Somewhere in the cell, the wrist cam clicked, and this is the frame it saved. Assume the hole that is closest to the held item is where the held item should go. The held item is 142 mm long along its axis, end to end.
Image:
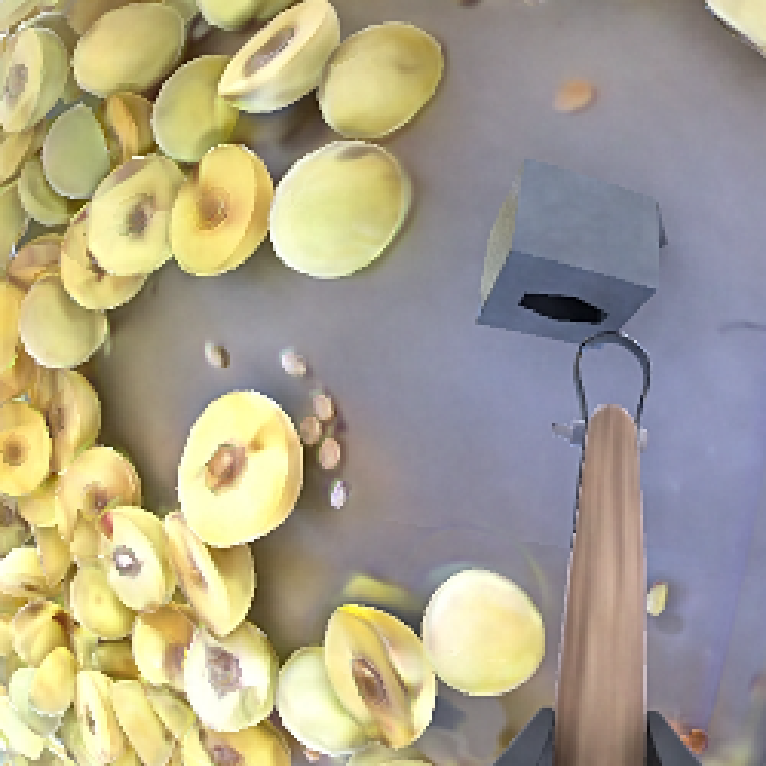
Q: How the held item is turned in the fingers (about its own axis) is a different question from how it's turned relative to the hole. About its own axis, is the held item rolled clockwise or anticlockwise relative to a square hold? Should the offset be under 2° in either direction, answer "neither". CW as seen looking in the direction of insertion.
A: Clockwise
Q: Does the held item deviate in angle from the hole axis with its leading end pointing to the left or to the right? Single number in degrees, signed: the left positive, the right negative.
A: -1
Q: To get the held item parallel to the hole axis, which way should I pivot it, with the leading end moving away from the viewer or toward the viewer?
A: Toward
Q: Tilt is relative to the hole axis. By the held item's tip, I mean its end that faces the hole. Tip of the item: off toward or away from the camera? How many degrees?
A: Away, 8°
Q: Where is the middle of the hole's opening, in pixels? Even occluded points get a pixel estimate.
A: x=563, y=308
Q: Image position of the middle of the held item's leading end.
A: x=613, y=335
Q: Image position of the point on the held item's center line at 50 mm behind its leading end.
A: x=607, y=518
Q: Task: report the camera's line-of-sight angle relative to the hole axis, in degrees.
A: 56°
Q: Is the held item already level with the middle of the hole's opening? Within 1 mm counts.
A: No
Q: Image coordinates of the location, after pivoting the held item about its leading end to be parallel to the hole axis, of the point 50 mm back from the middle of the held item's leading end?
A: x=608, y=526
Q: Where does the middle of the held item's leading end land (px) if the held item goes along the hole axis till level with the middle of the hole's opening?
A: x=614, y=309
